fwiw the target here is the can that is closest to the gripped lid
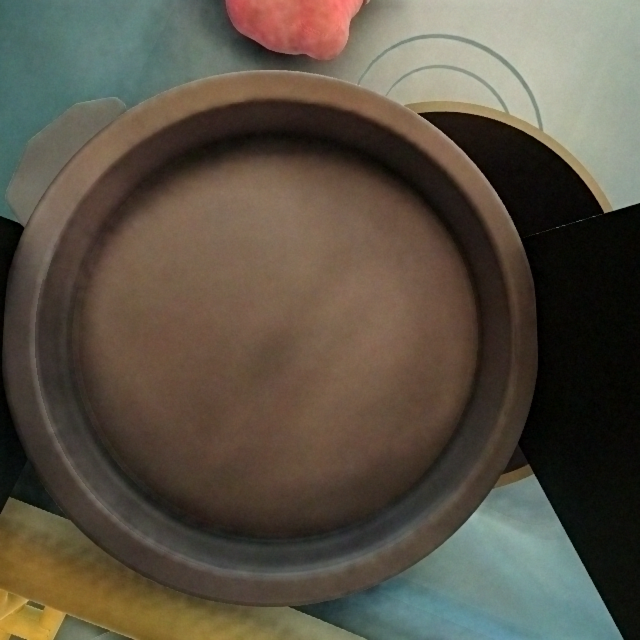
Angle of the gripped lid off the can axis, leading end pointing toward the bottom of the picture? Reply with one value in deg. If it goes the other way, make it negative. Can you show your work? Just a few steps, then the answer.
Leading end at (286, 335)
10 mm back along its center line: (292, 337)
If it were straight, that would be at (290, 334)
The difference has a component of 2.9 px toward the bottom of the picture
At about 8.4 px/mm, that's 2.9 / 8.4 = 0.3 mm
Its back end leans asin(0.3 / 10) = 2° that way, so its leading end points toward the top of the picture
Final answer: -2
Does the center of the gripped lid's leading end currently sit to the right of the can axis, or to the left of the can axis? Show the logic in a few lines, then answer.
Leading end at (286, 335), can at (455, 293)
Gap along the axis ≈ 4.6 mm
Pushed straight in, it lands at (285, 336)
Its miss has a component of 170.2 px to the left
Scale that way ≈ 6.34 px/mm
Offset = 170.2 / 6.34 = 26.8 mm
Final answer: Left
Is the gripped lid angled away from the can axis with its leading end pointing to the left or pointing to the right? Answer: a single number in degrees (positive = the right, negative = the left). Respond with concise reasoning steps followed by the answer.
Leading end at (286, 335)
10 mm back along its center line: (292, 337)
If it were straight, that would be at (290, 334)
The difference has a component of 2.0 px to the right
At about 8.4 px/mm, that's 2.0 / 8.4 = 0.2 mm
Its back end leans asin(0.2 / 10) = 1° that way, so its leading end points to the left
Final answer: -1
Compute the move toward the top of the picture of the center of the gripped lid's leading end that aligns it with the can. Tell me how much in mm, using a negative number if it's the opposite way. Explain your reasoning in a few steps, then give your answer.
Leading end at (286, 335), can at (455, 293)
Gap along the axis ≈ 4.6 mm
Pushed straight in, it lands at (285, 336)
Its miss has a component of 44.4 px toward the bottom of the picture
Scale that way ≈ 6.46 px/mm
Offset = 44.4 / 6.46 = 6.9 mm
Final answer: +6.9
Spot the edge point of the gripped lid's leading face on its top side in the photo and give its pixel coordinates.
(288, 131)
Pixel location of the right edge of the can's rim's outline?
(625, 295)
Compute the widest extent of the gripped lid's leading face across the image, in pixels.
413
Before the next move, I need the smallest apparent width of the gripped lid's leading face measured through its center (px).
408
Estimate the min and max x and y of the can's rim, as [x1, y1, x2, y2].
[272, 111, 623, 479]
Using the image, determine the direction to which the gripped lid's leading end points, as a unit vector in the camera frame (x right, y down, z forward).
[-0.14, 0.01, 0.99]
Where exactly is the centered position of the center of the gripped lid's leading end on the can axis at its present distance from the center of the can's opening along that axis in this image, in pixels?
(468, 289)
